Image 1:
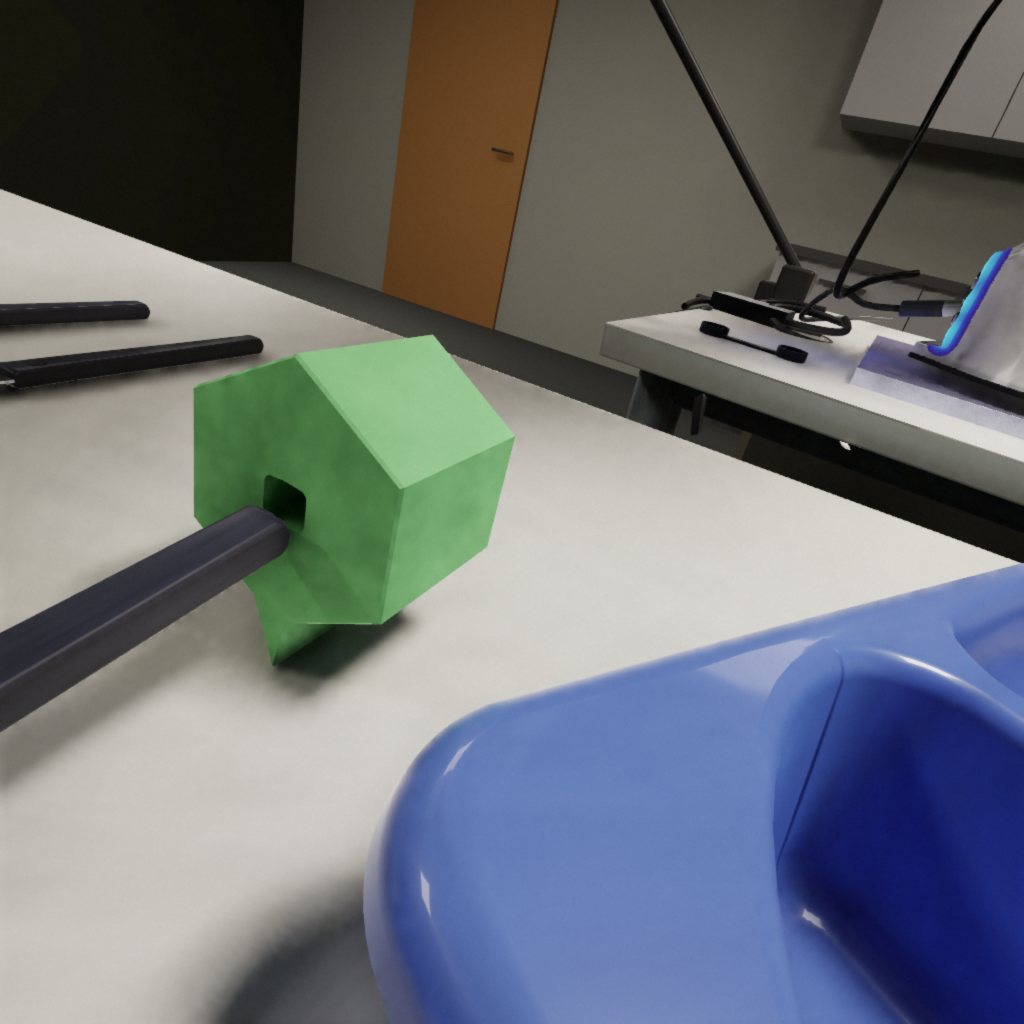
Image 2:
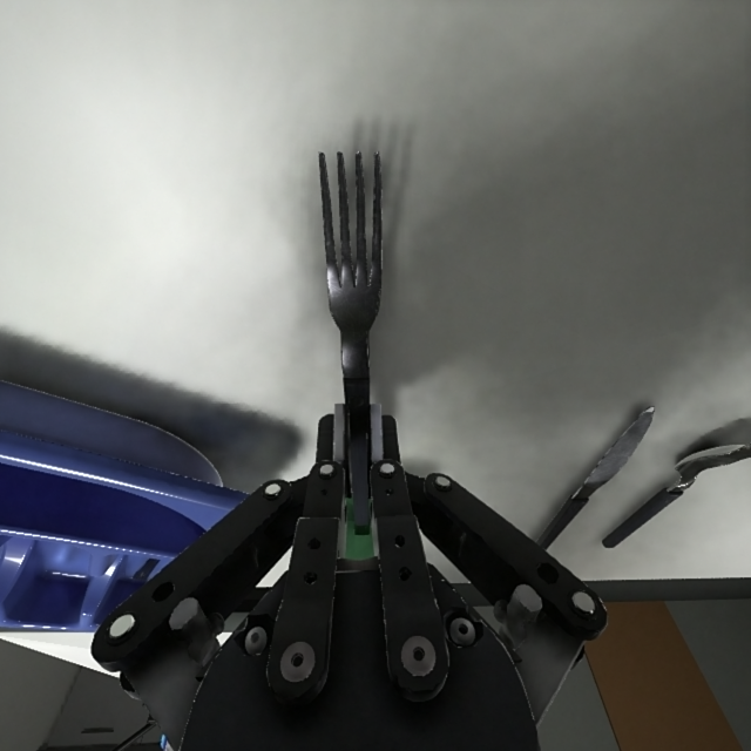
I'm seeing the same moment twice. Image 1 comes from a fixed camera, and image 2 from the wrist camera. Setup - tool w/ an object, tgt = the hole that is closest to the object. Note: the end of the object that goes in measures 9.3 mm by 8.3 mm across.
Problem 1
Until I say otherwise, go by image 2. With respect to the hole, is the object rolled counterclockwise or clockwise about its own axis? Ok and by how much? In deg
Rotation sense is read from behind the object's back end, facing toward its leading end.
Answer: Counterclockwise, 1 degree
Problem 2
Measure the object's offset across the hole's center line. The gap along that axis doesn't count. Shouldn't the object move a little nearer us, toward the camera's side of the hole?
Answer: Yes
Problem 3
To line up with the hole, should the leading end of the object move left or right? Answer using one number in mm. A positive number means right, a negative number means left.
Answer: 0
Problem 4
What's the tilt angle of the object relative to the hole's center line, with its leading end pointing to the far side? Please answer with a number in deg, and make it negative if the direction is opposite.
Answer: -8
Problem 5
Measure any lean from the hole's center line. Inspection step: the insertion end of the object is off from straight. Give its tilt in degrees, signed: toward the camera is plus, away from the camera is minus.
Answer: 8°
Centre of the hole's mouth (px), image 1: [284, 504]
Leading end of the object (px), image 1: [275, 524]
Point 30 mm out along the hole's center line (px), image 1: [121, 569]
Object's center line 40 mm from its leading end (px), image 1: [40, 659]
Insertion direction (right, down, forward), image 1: [0.46, -0.32, 0.83]
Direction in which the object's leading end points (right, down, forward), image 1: [0.49, -0.43, 0.76]
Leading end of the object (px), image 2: [362, 521]
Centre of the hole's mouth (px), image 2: [362, 527]
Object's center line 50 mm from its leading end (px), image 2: [360, 469]
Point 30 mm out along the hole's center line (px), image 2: [361, 505]
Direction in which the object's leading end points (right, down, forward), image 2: [0.00, 0.81, 0.59]
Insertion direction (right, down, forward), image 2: [-0.01, 0.72, 0.70]
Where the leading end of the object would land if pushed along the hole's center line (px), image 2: [362, 522]
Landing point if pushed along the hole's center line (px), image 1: [283, 520]
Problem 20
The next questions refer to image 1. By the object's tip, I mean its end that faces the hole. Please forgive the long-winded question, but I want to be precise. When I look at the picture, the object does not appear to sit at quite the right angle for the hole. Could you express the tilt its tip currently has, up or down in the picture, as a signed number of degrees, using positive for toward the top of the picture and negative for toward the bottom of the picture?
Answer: +6°
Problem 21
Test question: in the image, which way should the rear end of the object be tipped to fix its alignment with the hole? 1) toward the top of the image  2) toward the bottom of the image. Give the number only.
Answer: 1
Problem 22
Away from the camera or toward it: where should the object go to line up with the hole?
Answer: Toward it
